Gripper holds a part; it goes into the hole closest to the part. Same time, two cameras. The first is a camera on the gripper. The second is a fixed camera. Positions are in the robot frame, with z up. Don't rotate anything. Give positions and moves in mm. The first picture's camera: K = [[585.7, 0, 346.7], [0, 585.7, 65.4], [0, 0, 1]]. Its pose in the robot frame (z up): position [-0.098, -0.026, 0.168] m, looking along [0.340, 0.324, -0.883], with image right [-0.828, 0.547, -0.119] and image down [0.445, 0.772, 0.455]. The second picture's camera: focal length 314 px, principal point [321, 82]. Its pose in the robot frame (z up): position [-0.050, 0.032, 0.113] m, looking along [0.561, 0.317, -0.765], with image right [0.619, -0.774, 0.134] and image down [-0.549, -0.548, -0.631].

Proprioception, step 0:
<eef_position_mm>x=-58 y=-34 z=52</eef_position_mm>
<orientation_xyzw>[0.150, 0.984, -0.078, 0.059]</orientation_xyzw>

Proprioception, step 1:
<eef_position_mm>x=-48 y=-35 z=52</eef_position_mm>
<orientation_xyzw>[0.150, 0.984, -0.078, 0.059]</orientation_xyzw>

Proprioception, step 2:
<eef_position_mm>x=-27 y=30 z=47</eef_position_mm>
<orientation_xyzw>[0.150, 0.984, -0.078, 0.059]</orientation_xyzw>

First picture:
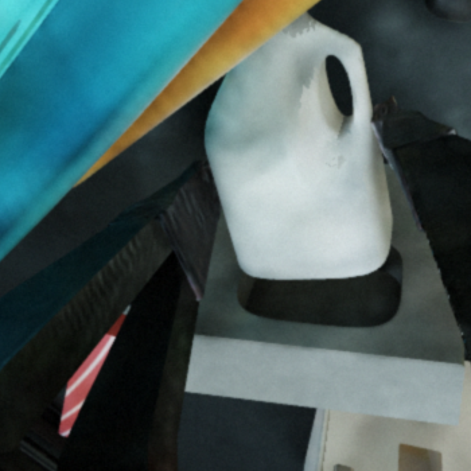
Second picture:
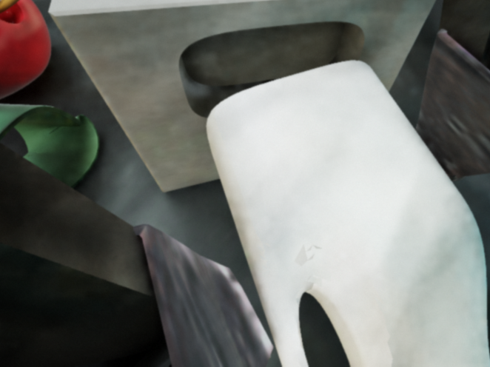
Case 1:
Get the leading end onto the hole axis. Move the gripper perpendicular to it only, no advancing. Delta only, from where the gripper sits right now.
x=-1 y=1 z=5
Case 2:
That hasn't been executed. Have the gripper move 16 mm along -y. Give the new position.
x=-27 y=14 z=47
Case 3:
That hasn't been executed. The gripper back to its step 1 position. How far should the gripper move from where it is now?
x=-21 y=-65 z=5
